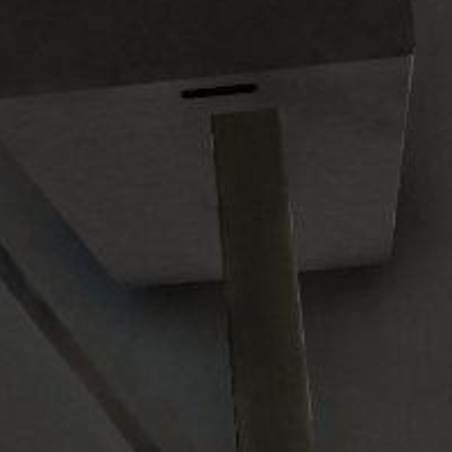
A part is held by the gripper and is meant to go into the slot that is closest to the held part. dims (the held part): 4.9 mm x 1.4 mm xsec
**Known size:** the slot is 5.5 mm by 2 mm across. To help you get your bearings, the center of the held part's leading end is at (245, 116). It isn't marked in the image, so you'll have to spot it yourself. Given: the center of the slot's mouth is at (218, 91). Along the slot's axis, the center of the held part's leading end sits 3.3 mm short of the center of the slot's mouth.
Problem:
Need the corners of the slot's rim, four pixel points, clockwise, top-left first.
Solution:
(178, 90), (256, 82), (258, 91), (182, 99)

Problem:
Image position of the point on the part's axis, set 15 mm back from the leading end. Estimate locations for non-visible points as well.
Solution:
(264, 317)

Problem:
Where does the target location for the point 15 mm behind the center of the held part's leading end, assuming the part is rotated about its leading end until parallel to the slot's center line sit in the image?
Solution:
(263, 333)

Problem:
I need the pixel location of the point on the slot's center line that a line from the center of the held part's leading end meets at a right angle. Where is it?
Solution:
(222, 136)

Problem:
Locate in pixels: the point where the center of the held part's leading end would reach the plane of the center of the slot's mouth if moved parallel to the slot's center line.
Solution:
(241, 68)

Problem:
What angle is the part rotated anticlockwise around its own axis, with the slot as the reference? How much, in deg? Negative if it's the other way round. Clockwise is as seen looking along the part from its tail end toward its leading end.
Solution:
0

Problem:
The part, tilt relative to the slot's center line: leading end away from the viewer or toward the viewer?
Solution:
Away

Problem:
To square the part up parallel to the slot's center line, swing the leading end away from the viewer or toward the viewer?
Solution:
Toward

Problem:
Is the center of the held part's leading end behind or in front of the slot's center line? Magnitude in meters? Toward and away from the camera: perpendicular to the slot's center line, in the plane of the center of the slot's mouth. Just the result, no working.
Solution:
0.0042 m in front

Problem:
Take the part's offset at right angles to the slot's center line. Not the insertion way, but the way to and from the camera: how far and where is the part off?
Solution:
4.2 mm too close to the camera
